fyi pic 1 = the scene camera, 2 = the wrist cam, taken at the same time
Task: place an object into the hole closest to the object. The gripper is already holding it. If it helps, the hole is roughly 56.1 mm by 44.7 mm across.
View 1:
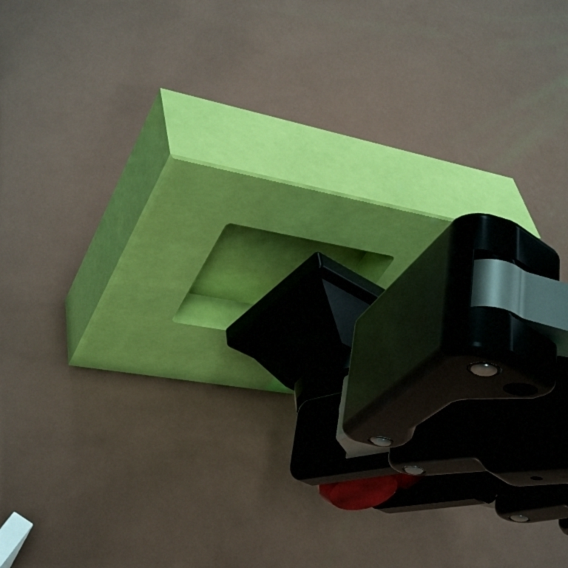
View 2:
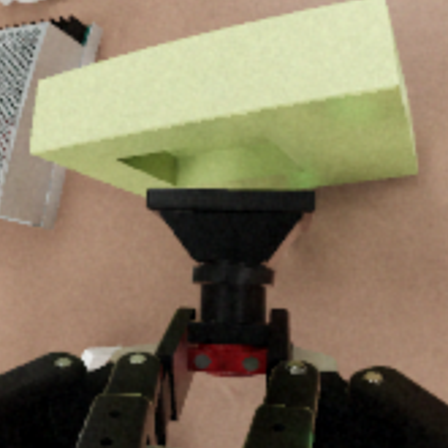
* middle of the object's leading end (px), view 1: x=332, y=322
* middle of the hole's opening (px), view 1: x=282, y=289
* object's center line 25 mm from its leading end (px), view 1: x=347, y=389
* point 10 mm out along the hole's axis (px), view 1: x=288, y=314
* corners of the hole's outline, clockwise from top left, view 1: x=227, y=222, x=395, y=256, x=329, y=346, x=170, y=321
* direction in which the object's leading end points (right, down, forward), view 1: [-0.14, -0.72, 0.68]
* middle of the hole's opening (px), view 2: x=213, y=165
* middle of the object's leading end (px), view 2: x=235, y=202
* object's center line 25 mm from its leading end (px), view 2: x=233, y=276
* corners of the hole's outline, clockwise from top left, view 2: x=114, y=159, x=265, y=134, x=304, y=170, x=177, y=187
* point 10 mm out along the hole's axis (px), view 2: x=213, y=192
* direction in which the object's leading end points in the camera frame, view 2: [0.02, -0.96, 0.29]
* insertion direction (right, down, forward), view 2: [-0.04, -0.96, 0.28]
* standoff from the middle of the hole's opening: 15.8 mm
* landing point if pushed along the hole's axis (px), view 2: x=235, y=157
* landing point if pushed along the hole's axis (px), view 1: x=321, y=283

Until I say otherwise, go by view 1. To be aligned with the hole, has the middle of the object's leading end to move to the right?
no

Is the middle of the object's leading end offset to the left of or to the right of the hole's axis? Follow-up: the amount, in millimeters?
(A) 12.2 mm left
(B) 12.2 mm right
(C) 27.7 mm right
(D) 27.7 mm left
B

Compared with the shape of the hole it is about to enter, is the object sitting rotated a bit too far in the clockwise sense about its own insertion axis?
Yes

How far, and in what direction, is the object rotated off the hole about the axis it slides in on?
17 degrees clockwise

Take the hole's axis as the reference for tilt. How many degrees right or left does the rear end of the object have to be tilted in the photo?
2° right.

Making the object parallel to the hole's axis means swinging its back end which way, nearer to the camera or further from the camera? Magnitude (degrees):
3° further

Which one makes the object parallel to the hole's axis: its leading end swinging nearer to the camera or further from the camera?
nearer

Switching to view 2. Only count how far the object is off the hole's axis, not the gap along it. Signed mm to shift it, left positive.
7.6 mm
